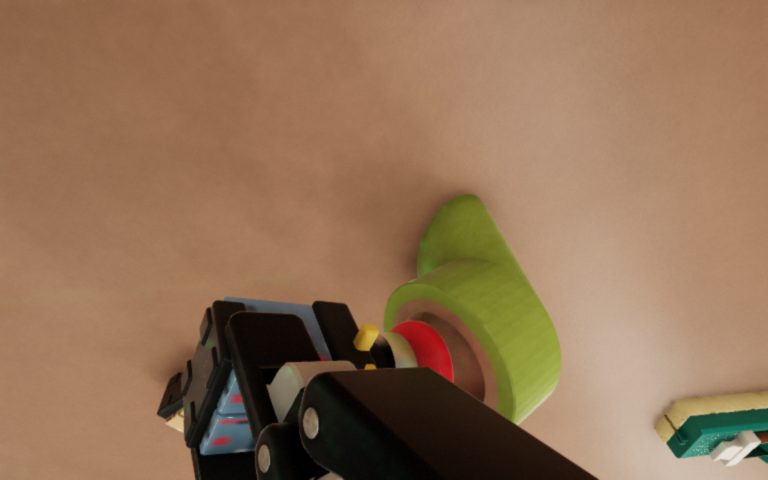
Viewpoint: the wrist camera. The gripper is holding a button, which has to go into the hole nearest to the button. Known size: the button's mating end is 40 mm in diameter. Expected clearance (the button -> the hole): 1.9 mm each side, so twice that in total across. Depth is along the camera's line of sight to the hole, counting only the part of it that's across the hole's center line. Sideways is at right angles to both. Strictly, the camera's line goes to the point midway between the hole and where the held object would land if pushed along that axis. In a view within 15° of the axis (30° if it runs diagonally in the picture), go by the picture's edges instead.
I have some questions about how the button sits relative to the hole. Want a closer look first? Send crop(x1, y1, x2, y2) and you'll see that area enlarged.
crop(130, 70, 540, 480)
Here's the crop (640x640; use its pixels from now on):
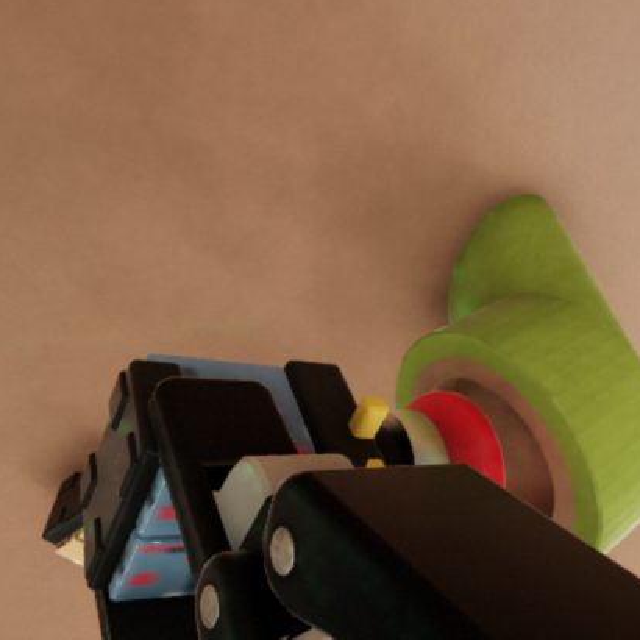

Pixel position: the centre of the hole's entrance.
[483, 459]

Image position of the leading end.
[455, 476]

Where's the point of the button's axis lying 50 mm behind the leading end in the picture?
[266, 474]

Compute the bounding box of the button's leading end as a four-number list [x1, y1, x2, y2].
[410, 397, 509, 559]

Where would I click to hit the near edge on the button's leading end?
[506, 450]

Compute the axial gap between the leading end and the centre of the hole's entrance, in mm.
9.3 mm

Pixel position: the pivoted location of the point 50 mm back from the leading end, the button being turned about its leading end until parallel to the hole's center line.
[280, 592]

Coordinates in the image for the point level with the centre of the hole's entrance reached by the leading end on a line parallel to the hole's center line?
[481, 458]

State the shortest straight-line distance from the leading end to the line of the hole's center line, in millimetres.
0.5 mm
